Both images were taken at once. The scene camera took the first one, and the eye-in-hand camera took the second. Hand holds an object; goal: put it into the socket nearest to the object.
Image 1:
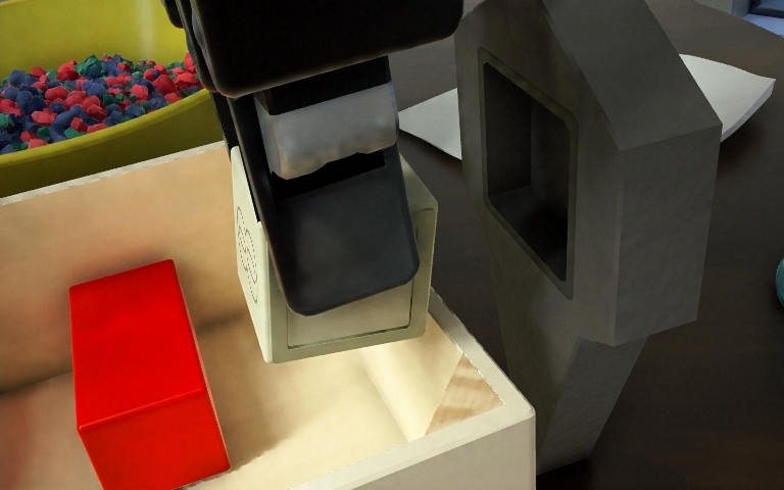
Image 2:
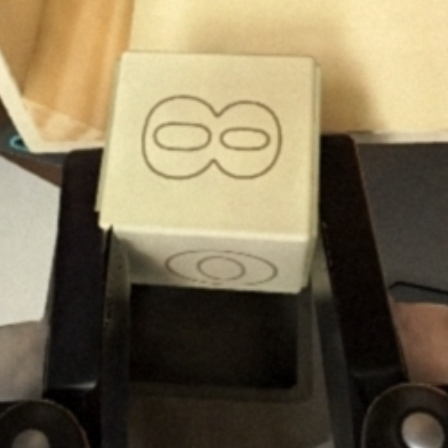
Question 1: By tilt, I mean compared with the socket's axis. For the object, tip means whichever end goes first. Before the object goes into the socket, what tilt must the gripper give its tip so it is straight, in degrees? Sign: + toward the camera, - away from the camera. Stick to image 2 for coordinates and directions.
+9°
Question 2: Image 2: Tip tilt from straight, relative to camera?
9° away from the camera.
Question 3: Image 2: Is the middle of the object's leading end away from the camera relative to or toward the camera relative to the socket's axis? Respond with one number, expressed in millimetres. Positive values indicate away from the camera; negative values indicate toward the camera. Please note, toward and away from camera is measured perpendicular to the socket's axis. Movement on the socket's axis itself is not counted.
7.7
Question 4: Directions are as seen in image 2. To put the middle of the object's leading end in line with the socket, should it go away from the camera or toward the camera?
Toward
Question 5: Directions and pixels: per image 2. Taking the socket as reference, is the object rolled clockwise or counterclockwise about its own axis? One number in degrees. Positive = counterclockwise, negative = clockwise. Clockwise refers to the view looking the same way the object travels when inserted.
-1
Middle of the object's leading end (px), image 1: [405, 231]
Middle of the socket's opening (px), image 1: [523, 169]
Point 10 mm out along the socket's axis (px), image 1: [473, 182]
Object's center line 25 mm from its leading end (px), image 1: [273, 248]
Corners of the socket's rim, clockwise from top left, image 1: [482, 57], [570, 126], [567, 287], [488, 201]
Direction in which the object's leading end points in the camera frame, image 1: [0.95, -0.13, 0.29]
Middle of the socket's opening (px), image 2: [208, 302]
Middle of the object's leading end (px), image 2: [219, 208]
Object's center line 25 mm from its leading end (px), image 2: [215, 150]
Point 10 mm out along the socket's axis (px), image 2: [206, 281]
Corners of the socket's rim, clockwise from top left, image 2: [128, 225], [297, 230], [300, 390], [111, 380]
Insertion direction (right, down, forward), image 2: [0.09, 0.54, 0.83]
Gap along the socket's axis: 23.1 mm
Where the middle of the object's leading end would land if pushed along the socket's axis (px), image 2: [221, 265]
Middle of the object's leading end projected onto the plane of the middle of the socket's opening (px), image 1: [518, 200]
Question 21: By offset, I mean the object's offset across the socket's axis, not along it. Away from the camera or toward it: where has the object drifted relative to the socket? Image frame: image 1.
Away from it
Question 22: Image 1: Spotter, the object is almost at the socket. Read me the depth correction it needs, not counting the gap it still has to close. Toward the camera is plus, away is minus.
+6.1 mm
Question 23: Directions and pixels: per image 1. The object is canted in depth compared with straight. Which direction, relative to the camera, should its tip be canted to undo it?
Toward the camera
